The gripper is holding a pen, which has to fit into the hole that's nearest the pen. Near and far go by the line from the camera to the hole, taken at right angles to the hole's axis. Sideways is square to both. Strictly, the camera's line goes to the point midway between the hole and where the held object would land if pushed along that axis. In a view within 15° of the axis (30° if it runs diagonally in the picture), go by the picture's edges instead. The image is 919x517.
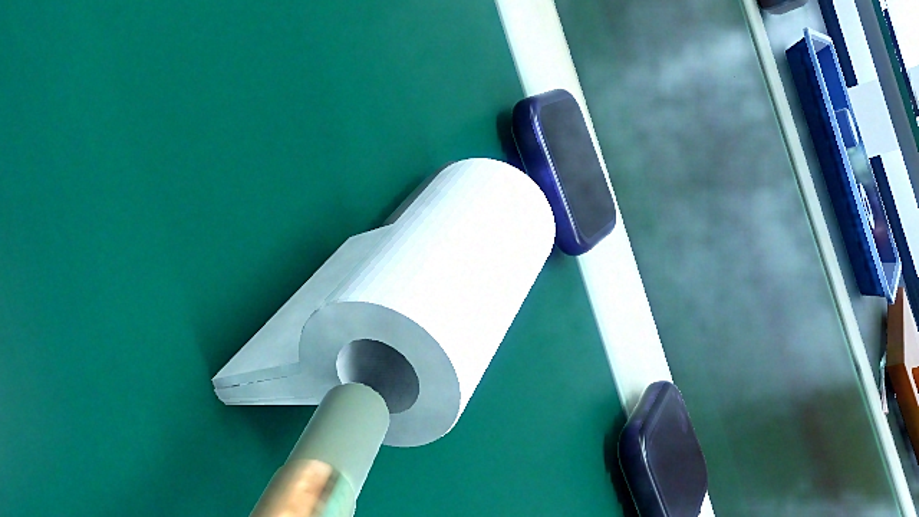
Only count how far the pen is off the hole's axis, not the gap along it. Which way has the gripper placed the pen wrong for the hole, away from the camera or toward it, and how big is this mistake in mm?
Away from the camera, 3.5 mm.
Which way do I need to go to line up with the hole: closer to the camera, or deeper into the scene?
Closer to the camera.
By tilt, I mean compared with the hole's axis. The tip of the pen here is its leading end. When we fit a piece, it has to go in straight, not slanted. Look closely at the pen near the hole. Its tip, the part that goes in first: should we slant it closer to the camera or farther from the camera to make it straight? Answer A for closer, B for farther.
A
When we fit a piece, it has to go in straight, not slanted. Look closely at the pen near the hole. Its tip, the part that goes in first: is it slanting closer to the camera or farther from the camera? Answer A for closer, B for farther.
B
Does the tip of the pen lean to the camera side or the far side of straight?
It leans to the far side, by 9°.
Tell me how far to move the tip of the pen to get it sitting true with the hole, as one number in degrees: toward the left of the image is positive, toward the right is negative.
-5°
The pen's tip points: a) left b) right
a
